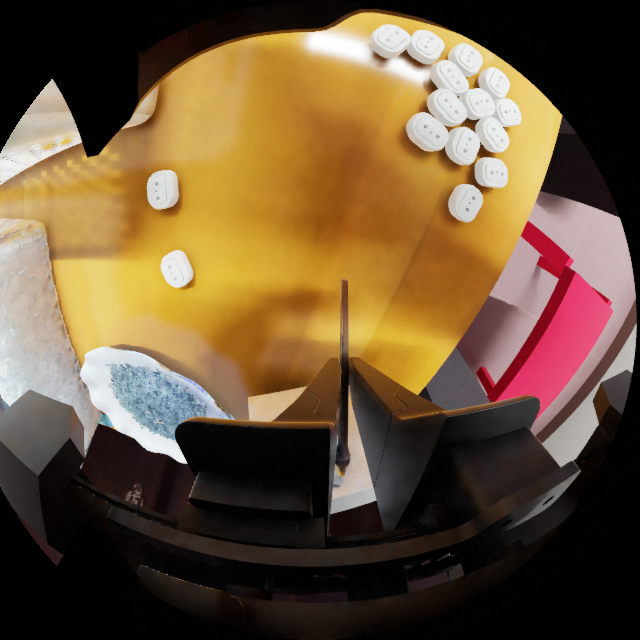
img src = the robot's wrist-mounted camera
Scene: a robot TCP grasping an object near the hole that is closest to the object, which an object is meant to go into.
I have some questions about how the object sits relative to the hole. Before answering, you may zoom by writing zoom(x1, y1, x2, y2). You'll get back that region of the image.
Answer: zoom(290, 420, 390, 520)
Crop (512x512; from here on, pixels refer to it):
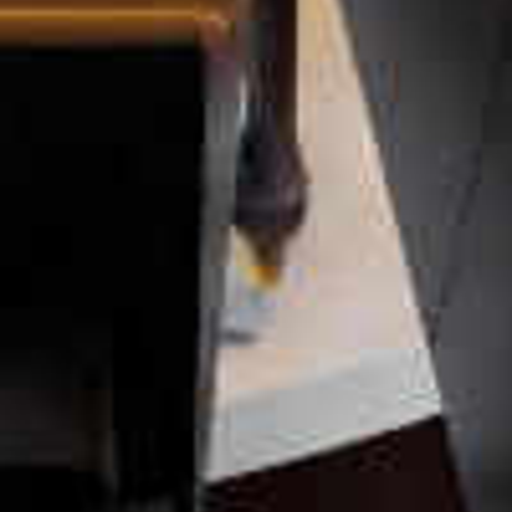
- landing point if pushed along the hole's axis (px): (264, 285)
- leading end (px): (264, 276)
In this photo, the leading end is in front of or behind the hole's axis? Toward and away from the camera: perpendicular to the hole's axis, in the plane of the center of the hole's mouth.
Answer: behind
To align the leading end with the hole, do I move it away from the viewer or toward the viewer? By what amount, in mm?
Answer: toward, 3.2 mm
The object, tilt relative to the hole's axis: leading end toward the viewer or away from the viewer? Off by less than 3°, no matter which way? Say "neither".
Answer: toward
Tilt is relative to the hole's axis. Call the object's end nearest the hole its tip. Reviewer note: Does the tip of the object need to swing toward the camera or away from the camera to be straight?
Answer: The tip needs to swing 21° away from the camera.
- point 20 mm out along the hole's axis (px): (232, 243)
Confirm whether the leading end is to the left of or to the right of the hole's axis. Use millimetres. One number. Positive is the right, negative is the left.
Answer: 3.5
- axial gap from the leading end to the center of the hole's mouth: 2.9 mm
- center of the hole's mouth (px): (232, 309)
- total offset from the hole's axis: 4.7 mm
